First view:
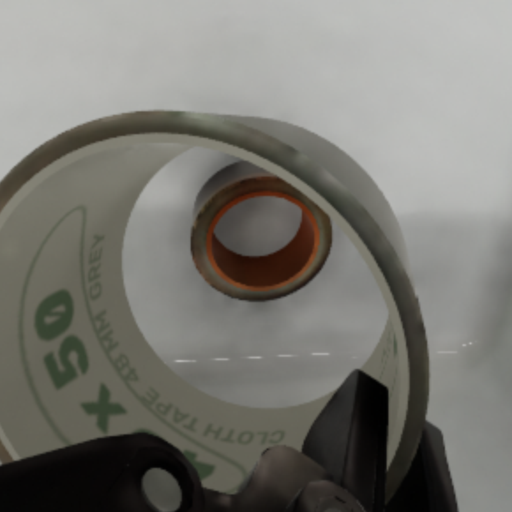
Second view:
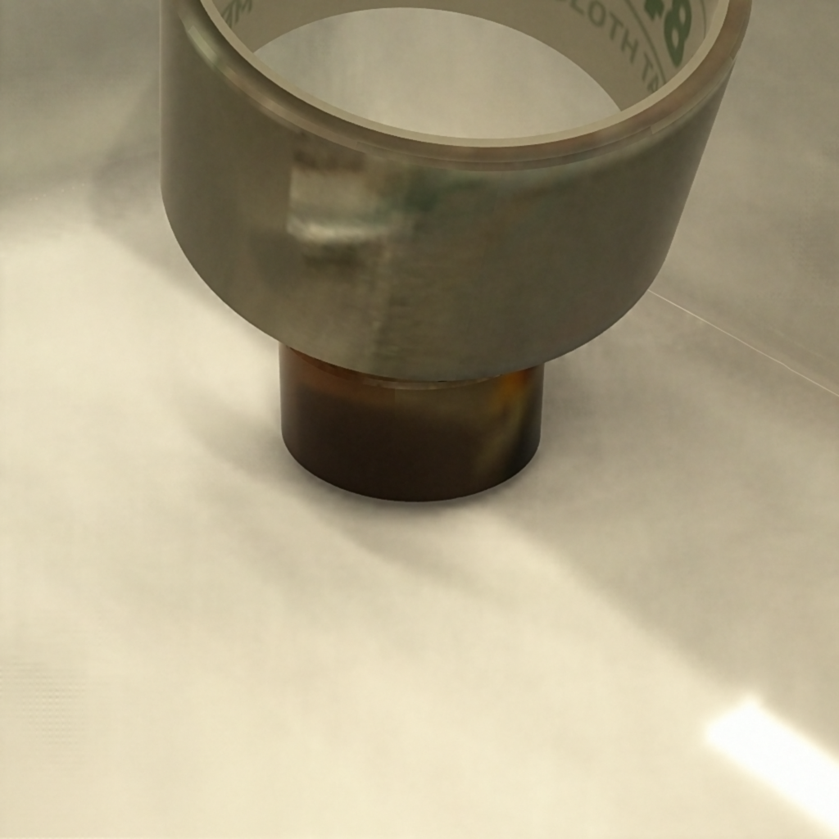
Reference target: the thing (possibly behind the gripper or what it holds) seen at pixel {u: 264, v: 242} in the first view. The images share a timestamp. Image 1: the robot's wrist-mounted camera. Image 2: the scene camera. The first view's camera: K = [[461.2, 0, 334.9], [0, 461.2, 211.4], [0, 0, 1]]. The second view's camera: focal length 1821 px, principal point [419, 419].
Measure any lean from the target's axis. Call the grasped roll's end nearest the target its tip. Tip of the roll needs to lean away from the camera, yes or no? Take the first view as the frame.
No
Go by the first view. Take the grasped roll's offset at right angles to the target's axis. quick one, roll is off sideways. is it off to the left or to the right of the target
to the left
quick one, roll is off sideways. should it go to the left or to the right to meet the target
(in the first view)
to the right
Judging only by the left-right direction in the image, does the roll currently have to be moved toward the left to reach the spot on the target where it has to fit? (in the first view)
No
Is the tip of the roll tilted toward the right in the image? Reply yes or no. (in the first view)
yes
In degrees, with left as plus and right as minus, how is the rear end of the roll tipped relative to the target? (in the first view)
+18°
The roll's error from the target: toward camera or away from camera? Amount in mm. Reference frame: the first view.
Toward camera, 5.0 mm.
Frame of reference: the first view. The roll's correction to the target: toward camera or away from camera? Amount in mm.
Away from camera, 5.0 mm.
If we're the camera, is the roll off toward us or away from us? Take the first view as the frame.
toward us
